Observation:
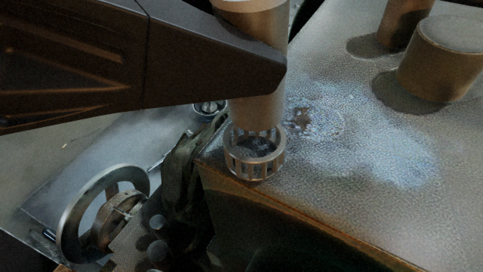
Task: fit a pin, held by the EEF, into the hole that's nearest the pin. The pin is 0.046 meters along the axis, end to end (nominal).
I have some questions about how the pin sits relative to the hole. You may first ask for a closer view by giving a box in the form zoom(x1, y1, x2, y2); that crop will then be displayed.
zoom(160, 0, 400, 240)
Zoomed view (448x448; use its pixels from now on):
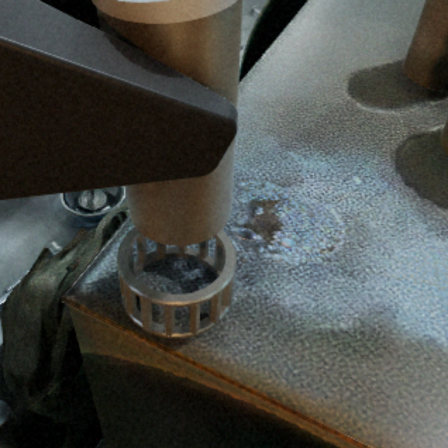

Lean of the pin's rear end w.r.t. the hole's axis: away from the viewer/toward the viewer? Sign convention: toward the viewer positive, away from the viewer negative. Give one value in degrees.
1

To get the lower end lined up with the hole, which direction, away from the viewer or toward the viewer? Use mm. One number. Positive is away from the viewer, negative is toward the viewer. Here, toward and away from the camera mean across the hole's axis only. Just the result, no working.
-2.4

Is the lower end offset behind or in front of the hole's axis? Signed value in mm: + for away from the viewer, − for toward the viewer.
2.4

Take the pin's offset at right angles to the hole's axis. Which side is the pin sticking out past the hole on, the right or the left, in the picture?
right

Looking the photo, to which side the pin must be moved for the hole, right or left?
Left

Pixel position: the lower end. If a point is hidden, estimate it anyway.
[180, 208]

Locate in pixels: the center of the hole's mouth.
[176, 254]

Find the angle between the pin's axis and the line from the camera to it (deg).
44°

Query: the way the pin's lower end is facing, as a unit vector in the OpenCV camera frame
[0.08, 0.63, 0.77]

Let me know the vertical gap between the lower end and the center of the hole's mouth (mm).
10.9 mm

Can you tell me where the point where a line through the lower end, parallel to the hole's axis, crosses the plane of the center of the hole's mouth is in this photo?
[180, 245]

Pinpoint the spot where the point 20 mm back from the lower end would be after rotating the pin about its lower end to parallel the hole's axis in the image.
[180, 123]

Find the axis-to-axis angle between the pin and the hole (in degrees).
3°
